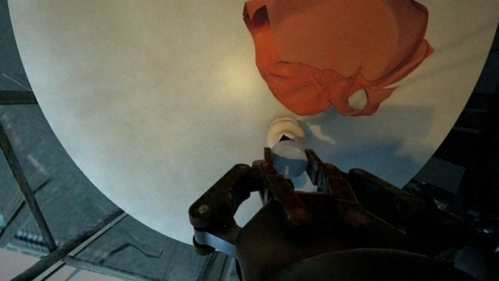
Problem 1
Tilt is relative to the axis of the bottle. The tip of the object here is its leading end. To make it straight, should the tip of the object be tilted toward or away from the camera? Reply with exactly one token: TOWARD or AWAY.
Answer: AWAY
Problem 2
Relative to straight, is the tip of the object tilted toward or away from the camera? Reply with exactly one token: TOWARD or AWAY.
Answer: TOWARD
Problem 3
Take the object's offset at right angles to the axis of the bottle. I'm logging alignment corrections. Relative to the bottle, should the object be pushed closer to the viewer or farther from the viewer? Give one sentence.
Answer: It should be pushed closer to the viewer.
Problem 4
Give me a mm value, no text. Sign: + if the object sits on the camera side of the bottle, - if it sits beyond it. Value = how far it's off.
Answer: -2.4
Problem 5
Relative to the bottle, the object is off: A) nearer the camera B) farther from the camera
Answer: B
